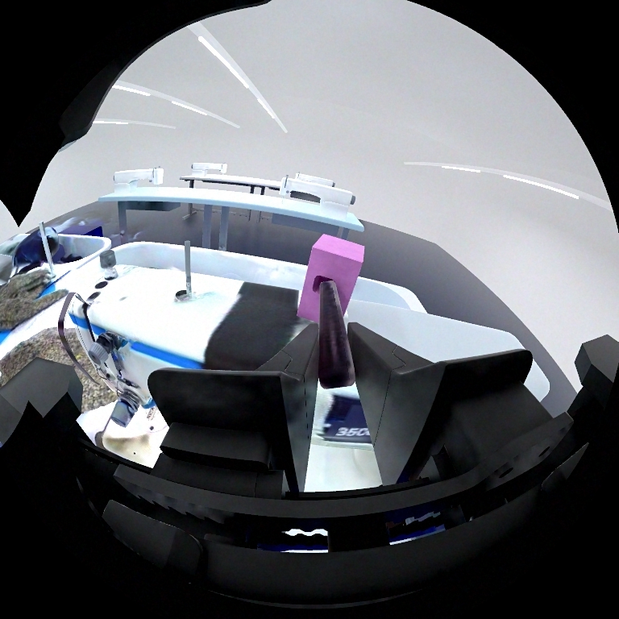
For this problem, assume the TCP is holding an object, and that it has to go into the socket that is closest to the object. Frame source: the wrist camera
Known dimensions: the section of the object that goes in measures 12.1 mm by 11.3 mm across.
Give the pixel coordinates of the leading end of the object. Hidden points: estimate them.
[328, 287]

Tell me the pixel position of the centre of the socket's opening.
[323, 286]

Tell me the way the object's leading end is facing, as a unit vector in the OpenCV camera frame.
[0.03, -0.51, 0.86]

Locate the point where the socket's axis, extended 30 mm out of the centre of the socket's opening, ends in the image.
[314, 306]

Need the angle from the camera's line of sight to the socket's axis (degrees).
27

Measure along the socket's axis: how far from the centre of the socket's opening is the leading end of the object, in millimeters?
2.9 mm

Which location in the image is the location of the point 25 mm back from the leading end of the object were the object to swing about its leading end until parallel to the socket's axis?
[321, 304]

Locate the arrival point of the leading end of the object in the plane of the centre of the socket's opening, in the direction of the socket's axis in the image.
[328, 285]

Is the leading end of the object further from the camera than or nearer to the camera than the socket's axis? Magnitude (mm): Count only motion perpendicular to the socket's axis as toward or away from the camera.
2.2 mm nearer

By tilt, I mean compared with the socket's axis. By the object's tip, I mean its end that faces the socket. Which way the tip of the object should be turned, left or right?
It should be turned to the right.

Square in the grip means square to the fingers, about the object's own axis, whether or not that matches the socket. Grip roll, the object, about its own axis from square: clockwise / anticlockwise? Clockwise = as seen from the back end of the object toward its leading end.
anticlockwise

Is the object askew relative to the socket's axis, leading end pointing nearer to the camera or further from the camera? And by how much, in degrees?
5° further

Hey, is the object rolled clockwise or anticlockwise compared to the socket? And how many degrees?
23° anticlockwise

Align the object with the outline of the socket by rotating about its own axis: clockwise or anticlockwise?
clockwise

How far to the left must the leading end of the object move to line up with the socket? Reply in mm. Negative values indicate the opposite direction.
3.2

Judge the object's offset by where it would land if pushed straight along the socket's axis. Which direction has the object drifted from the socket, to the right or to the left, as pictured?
It has drifted to the right.
